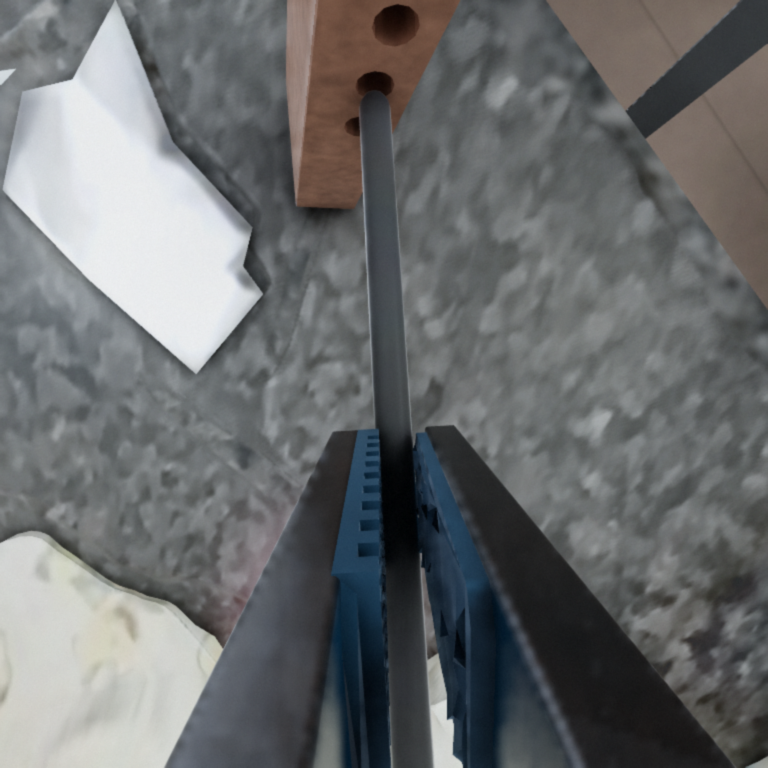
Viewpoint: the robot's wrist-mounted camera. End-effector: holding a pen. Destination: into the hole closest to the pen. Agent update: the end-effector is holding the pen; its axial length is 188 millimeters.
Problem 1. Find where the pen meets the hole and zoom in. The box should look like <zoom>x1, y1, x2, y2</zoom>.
<zoom>280, 0, 490, 210</zoom>
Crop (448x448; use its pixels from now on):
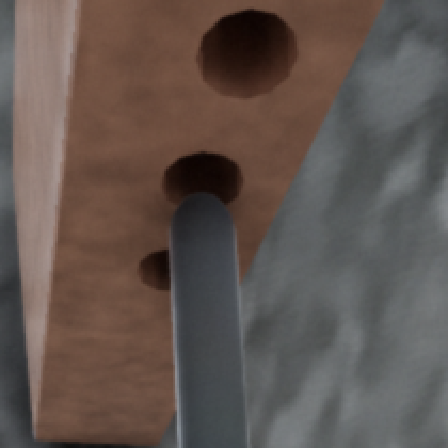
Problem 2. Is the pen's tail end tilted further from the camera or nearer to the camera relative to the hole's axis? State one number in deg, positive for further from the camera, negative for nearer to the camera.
-16
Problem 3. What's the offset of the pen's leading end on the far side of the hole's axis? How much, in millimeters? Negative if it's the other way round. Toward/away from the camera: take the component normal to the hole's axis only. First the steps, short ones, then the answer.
Leading end at [201, 217], hole at [202, 183]
Gap along the axis ≈ 1.6 mm
Pushed straight in, it lands at [200, 202]
Its miss has a component of 18.3 px further from the camera
Scale that way ≈ 6.35 px/mm
Offset = 18.3 / 6.35 = 2.9 mm
=> 2.9
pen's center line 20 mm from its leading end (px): [210, 373]
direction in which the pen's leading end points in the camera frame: [-0.05, -0.98, 0.18]
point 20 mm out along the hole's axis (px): [213, 376]
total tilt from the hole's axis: 16°
